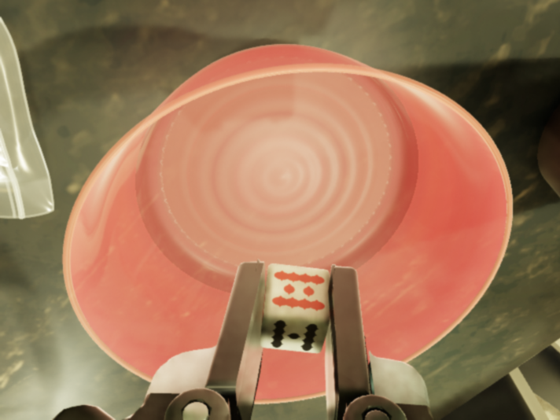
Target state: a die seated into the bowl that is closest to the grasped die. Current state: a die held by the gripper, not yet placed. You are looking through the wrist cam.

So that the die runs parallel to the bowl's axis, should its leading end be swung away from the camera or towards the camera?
Away
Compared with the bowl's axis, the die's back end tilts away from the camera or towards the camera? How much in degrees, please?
Away, 6°
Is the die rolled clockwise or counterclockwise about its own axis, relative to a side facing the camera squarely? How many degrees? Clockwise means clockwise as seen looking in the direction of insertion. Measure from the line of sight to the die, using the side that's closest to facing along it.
Clockwise, 5°
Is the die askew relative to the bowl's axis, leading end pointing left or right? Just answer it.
Right
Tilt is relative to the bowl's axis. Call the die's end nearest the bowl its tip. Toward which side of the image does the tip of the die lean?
Right
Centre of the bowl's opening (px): (300, 274)
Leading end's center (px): (296, 282)
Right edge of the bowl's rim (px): (507, 226)
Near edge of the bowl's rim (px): (257, 75)
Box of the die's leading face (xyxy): [263, 260, 330, 303]
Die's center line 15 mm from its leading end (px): (293, 333)
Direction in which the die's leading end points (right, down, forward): [0.04, -0.69, 0.72]
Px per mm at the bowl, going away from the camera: 2.6
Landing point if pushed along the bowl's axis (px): (294, 274)
